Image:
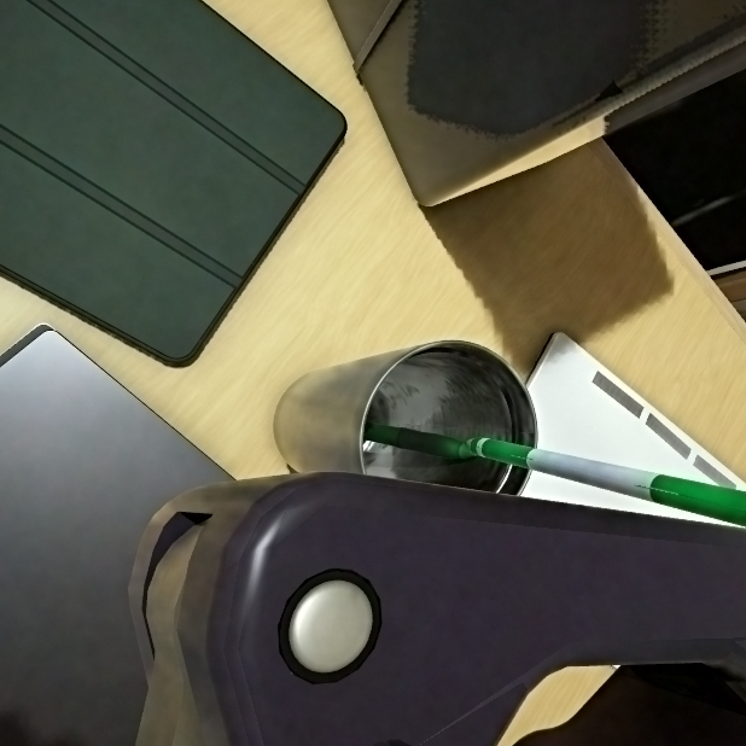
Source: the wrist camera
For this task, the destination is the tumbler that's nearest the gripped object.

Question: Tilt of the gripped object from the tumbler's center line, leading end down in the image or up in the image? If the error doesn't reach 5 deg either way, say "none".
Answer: none
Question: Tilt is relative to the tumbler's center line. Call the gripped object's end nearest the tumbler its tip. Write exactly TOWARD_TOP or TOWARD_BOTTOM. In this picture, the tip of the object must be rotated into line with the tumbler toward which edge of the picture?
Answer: TOWARD_BOTTOM
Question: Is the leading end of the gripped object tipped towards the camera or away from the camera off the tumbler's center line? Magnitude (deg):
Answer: away, 3 deg
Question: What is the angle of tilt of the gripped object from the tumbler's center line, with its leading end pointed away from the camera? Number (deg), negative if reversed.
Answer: 3
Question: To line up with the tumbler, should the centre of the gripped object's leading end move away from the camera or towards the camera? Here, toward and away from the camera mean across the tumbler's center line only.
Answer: towards
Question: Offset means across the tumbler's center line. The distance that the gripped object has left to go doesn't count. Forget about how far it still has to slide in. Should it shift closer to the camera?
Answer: Yes
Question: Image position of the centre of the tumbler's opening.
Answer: [455, 438]
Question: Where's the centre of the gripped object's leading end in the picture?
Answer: [466, 443]
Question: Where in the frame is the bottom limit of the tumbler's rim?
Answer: [441, 535]
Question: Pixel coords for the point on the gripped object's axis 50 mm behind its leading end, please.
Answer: [526, 457]
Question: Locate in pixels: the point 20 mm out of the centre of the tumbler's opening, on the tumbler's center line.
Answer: [478, 442]
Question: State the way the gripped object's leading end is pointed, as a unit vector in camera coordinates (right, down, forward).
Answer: [-0.47, 0.02, 0.88]
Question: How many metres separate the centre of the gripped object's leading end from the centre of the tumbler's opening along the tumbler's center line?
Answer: 0.002 m
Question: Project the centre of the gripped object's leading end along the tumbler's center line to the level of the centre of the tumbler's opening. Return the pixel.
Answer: [463, 442]
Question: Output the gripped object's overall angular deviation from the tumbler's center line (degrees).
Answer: 3 deg
